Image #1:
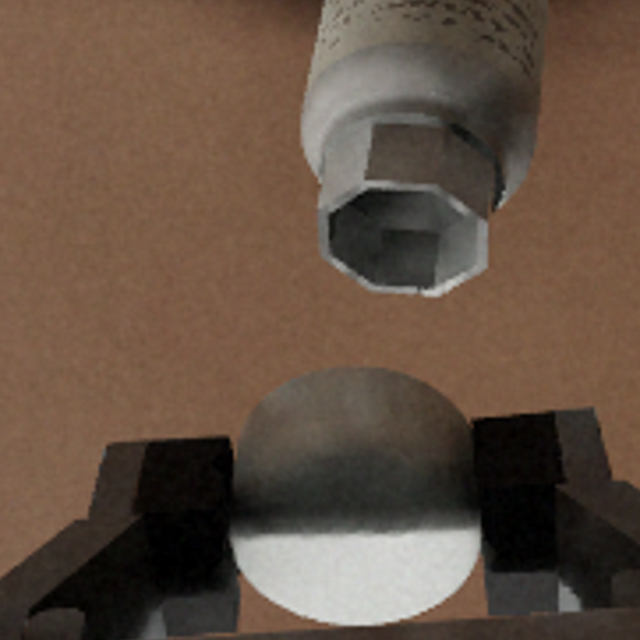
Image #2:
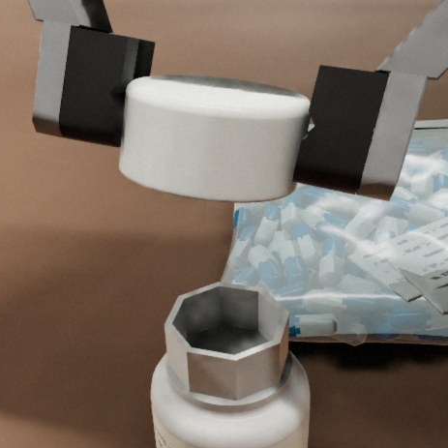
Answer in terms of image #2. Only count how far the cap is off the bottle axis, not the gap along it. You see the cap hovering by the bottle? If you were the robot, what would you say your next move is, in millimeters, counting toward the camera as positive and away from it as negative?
-2.2 mm
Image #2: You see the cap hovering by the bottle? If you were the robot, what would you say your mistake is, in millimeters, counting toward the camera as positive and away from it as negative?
+2.2 mm
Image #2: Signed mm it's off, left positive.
2.7 mm
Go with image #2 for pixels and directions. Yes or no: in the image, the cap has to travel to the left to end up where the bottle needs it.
No
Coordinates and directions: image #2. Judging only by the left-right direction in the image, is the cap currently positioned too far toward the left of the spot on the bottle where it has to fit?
Yes
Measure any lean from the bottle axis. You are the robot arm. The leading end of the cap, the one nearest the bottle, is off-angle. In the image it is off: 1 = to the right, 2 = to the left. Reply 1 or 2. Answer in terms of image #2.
2
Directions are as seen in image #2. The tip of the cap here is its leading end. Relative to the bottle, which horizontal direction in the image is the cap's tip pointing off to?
Left
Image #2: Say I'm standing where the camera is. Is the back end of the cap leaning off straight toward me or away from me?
Away
